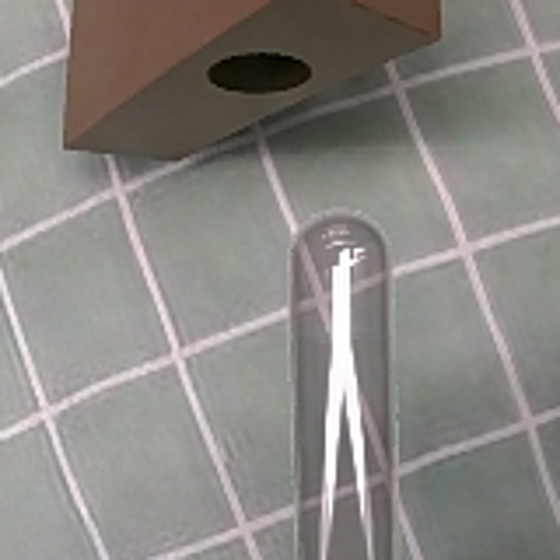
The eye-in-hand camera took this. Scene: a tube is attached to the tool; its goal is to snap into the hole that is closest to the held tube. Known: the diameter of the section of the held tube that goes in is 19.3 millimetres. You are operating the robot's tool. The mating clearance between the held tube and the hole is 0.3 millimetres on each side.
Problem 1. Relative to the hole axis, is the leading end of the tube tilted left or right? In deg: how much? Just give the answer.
0°

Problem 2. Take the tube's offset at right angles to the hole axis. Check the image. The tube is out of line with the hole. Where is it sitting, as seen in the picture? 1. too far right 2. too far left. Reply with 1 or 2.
1

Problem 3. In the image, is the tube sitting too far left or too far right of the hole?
Right

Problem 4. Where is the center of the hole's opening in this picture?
[259, 74]

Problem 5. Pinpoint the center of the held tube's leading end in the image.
[339, 209]

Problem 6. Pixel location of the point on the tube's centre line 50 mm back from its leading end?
[345, 478]

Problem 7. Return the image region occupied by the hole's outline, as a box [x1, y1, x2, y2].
[207, 53, 312, 93]

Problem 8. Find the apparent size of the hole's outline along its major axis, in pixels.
105 px

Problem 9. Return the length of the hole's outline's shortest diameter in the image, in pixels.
40 px

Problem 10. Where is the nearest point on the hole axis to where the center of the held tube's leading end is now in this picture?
[259, 212]

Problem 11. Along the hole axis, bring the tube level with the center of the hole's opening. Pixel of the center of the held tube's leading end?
[336, 71]

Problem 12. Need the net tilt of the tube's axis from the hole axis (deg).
0°
